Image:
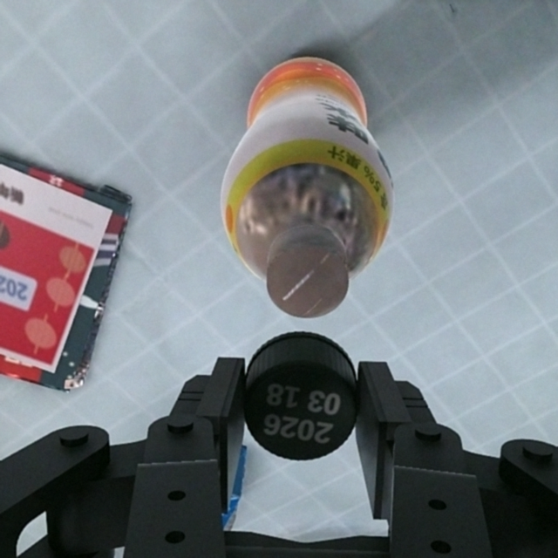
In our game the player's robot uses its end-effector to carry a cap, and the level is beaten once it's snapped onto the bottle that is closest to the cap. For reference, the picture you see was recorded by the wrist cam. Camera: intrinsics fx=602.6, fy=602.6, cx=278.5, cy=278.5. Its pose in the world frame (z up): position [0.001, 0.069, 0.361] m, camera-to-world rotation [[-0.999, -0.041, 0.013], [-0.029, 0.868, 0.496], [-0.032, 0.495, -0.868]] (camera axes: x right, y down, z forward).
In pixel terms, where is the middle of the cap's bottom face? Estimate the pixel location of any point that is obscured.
(300, 381)
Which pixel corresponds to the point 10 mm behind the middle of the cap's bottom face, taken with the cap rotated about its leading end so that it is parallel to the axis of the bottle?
(300, 406)
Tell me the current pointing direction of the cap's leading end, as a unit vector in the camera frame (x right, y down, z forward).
[0.04, -0.32, 0.95]
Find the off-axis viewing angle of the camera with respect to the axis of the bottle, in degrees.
30
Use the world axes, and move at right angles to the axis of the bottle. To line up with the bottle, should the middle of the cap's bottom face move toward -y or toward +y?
-y
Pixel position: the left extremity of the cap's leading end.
(245, 381)
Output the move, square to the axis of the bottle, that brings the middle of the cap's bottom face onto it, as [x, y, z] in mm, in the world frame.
[-1.3, -15.0, 0.0]
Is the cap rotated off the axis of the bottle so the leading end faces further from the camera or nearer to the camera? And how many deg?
11° further
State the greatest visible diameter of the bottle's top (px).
83
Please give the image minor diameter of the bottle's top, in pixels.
71
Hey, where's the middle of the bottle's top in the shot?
(307, 283)
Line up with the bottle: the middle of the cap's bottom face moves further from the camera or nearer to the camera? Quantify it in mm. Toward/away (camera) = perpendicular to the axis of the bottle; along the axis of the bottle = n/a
14.9 mm nearer
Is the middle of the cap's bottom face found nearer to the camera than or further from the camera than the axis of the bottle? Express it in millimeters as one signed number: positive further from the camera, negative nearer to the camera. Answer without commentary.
14.9
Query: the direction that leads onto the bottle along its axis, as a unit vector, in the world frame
[0.00, 0.00, -1.00]
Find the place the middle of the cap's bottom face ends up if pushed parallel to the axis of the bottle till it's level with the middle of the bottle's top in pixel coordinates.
(300, 324)
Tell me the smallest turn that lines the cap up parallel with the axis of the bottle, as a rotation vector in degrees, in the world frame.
[-11, -1, 0]
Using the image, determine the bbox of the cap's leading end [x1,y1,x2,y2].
[245, 330, 356, 429]
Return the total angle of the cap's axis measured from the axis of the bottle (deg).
11
